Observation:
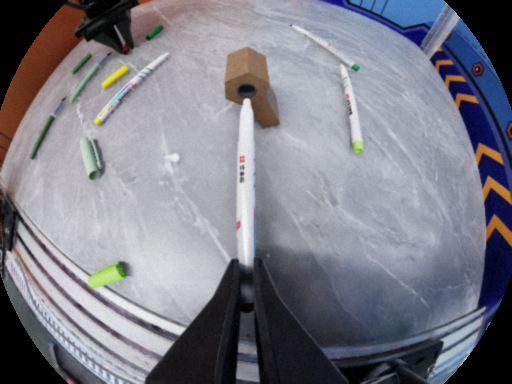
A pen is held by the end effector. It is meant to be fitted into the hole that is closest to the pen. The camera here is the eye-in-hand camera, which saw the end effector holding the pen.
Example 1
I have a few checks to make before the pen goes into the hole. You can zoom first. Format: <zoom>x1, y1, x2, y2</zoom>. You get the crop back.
<zoom>190, 50, 290, 150</zoom>
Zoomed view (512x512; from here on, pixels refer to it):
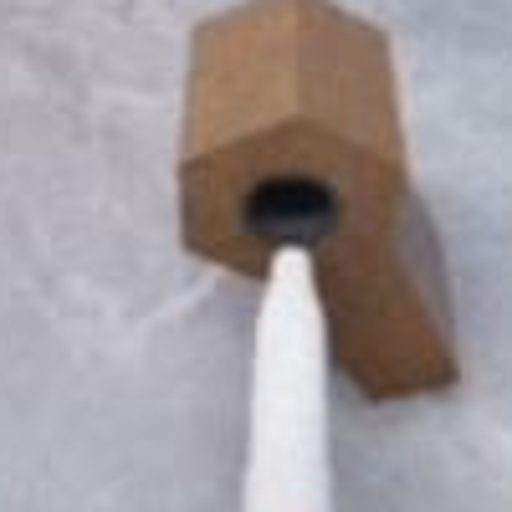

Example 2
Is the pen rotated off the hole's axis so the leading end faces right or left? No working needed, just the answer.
Right

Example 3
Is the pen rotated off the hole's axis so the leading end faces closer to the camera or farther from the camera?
Closer

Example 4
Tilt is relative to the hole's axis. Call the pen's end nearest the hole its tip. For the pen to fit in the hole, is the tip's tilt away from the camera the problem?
No
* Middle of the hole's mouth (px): (289, 210)
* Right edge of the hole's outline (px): (334, 209)
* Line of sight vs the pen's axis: 55°
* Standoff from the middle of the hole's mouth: 1.4 mm
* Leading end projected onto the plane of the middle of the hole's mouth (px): (292, 225)
